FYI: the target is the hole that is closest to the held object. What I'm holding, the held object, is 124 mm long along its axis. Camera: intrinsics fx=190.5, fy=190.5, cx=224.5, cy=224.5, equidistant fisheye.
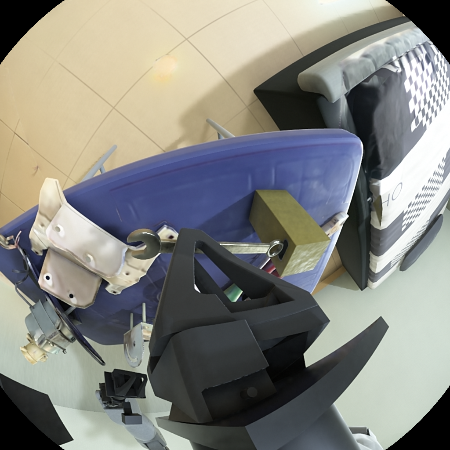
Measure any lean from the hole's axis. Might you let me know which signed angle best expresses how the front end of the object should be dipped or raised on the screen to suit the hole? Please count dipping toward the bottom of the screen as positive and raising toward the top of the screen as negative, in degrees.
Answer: -5°

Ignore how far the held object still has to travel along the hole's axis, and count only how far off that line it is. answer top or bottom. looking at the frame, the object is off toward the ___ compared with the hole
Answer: top

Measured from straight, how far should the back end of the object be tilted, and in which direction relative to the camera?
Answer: 15°, away from the camera

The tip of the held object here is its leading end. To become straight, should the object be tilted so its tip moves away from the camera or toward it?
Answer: It should be tilted so its tip moves toward the camera.
